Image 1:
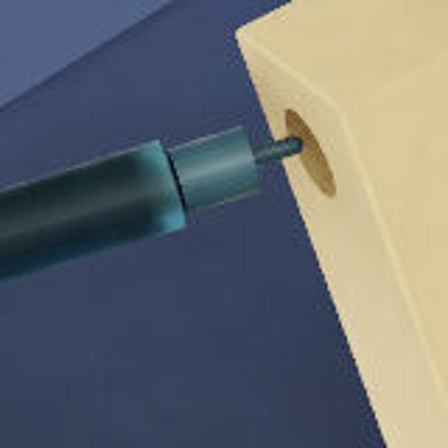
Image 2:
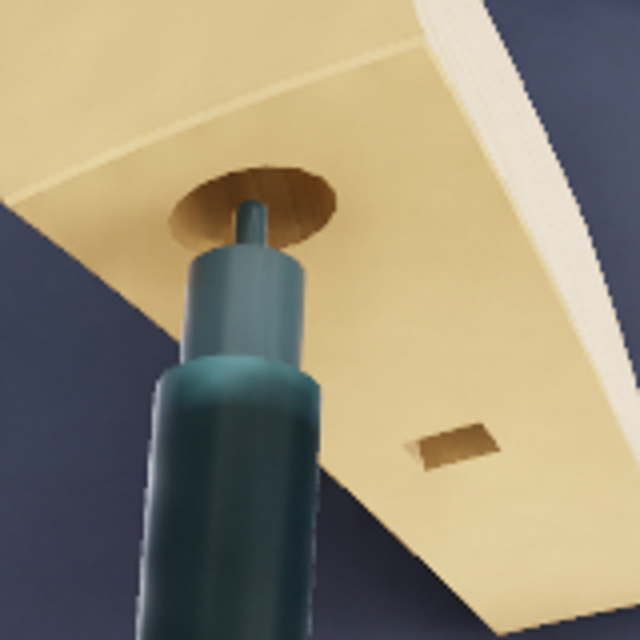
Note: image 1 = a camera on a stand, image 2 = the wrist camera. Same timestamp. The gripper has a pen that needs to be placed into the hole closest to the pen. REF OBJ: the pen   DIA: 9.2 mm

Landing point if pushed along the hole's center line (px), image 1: (307, 140)

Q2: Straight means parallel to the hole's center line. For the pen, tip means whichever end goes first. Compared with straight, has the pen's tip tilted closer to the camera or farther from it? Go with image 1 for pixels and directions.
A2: Closer to the camera.
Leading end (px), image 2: (252, 201)
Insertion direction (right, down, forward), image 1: [0.85, -0.45, 0.26]
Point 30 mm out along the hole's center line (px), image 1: (51, 288)
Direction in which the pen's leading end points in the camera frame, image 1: [0.95, -0.30, 0.10]
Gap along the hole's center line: 0 mm
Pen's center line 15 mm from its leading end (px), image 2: (237, 408)
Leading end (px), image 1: (303, 142)
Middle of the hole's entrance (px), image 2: (253, 213)

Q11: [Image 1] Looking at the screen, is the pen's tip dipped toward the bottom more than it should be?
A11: Yes
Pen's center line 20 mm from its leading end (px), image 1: (113, 201)

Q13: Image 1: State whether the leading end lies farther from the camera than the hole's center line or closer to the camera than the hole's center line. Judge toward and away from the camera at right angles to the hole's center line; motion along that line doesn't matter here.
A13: Closer
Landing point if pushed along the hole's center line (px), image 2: (250, 196)
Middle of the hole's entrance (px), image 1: (310, 153)
